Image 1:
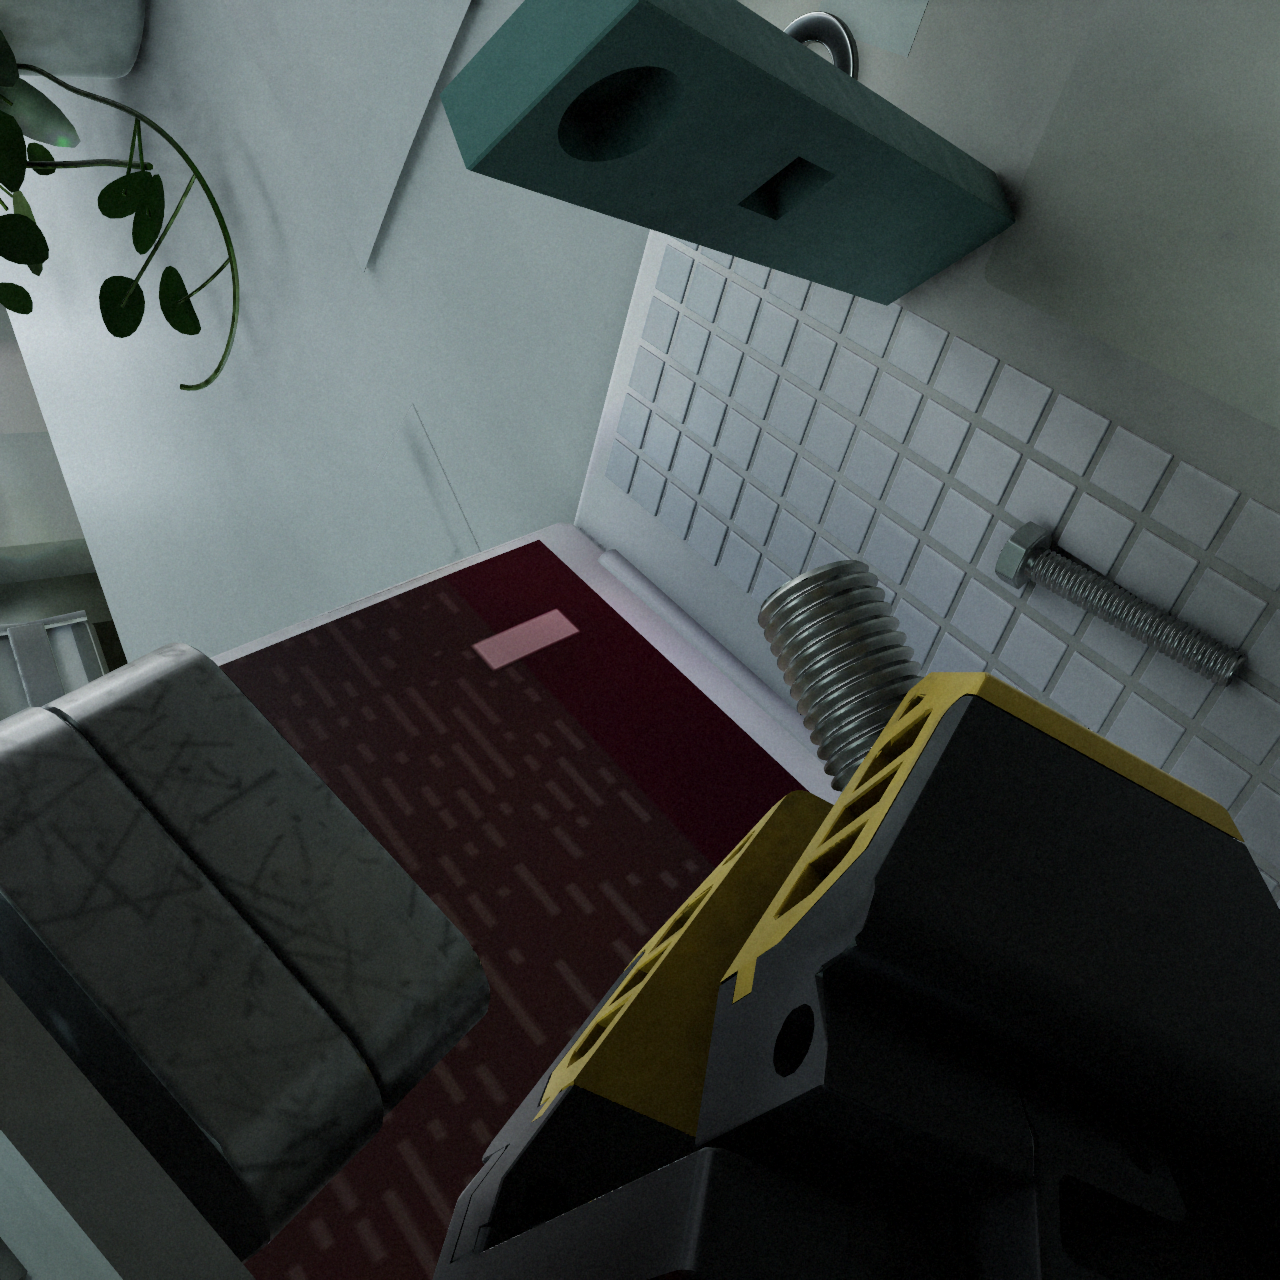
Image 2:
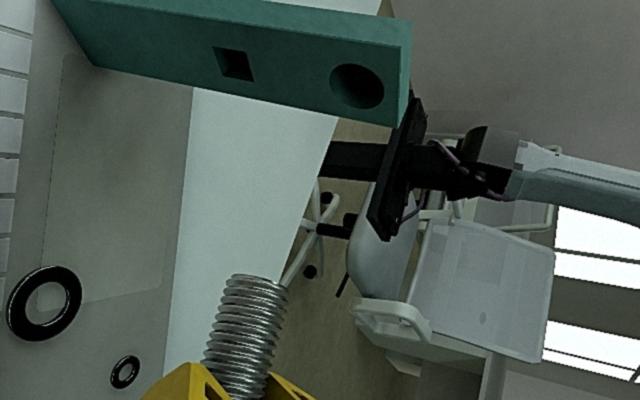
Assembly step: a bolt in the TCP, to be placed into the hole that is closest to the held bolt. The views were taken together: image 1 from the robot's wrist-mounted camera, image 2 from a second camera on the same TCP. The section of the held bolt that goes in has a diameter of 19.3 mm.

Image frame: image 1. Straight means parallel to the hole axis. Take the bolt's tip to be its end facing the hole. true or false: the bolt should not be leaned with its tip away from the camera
true

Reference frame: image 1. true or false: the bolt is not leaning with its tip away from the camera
false

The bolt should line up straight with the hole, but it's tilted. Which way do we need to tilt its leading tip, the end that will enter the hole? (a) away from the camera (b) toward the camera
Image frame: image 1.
b

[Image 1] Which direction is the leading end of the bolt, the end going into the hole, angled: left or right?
left
